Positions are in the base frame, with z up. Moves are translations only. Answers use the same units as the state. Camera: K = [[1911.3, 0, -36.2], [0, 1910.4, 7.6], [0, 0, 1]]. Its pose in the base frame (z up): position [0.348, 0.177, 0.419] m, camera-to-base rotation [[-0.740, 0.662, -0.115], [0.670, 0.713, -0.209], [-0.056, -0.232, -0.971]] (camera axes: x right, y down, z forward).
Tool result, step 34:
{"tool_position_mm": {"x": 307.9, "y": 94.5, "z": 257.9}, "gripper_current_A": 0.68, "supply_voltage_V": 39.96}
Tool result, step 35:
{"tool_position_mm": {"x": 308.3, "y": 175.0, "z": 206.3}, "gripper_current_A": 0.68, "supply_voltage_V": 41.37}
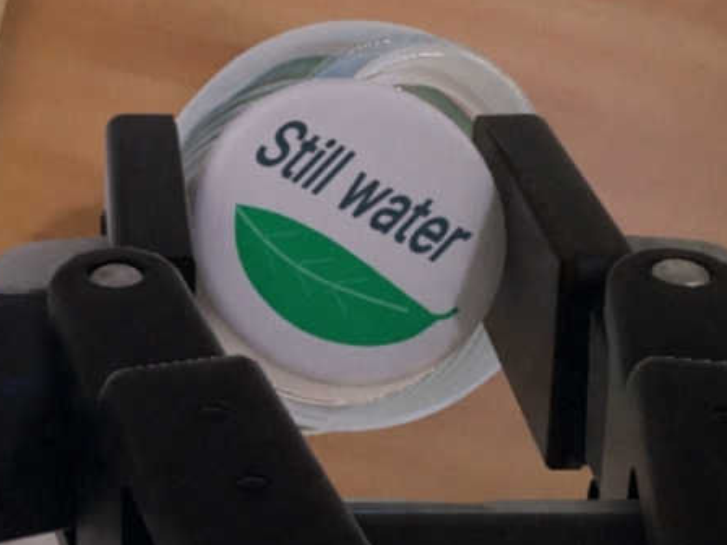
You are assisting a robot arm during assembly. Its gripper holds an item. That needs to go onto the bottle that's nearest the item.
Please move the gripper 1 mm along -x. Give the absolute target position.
{"x": 307.3, "y": 175.0, "z": 206.3}
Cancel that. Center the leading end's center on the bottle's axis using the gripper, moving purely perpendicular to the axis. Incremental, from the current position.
{"x": -20.8, "y": 0.0, "z": 0.0}
